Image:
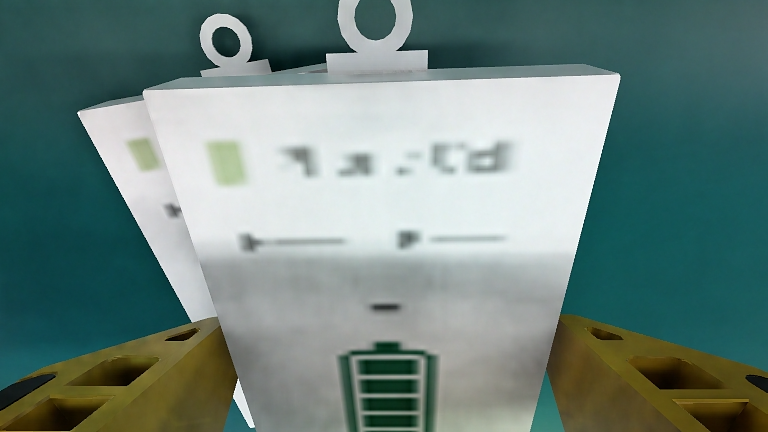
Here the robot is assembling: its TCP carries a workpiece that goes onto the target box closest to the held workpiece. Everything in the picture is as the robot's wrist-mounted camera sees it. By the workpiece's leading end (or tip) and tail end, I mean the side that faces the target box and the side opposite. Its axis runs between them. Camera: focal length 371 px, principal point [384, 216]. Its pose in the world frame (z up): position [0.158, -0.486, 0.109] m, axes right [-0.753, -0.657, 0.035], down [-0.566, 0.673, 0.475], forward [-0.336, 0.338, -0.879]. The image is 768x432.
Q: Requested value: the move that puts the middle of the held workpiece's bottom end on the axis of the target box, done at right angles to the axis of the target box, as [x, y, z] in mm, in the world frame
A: [18.2, 22.3, 0.0]
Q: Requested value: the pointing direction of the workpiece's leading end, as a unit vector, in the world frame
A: [-0.04, -0.04, -1.00]
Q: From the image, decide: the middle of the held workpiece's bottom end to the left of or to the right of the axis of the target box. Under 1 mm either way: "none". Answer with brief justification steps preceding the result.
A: Leading end at [388, 324], target box at [299, 293]
Gap along the axis ≈ 19.6 mm
Pushed straight on, it lands at [385, 279]
Its miss has a component of 85.0 px right
Scale that way ≈ 3.09 px/mm
Offset = 85.0 / 3.09 = 27.5 mm
=> Right
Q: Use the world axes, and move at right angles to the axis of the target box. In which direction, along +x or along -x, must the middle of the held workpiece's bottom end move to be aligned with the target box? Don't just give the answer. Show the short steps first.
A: Move right ≈ -27.5 mm, along [-0.83, -0.55, 0.00]
Move to the far side ≈ 8.5 mm, along [-0.55, 0.83, 0.00]
x: -27.5 × -0.83 + 8.5 × -0.55 = 18.2 mm
=> +x
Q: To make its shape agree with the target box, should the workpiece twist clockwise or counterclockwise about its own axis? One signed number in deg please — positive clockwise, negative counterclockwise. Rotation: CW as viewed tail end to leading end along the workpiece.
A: -7
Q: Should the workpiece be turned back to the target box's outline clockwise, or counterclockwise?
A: counterclockwise
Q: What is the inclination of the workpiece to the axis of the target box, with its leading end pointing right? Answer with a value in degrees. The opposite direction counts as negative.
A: 3
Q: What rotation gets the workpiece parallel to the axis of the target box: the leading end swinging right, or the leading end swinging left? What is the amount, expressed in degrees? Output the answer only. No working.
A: Left, 3 degrees
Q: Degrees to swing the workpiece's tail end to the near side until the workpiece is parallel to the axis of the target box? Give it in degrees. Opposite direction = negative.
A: 1
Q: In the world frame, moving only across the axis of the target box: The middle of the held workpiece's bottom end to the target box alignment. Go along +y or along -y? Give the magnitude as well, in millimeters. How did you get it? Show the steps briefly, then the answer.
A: Move right ≈ -27.5 mm, along [-0.83, -0.55, 0.00]
Move to the far side ≈ 8.5 mm, along [-0.55, 0.83, 0.00]
y: -27.5 × -0.55 + 8.5 × 0.83 = 22.2 mm
=> +y, 22.2 mm
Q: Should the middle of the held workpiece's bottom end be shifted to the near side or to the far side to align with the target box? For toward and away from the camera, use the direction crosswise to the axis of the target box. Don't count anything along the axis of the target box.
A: Far side
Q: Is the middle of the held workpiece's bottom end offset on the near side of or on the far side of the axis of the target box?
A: Near side
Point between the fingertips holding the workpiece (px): [388, 329]
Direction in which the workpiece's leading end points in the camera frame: [0.02, -0.48, 0.88]
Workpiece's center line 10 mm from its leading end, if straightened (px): [390, 353]
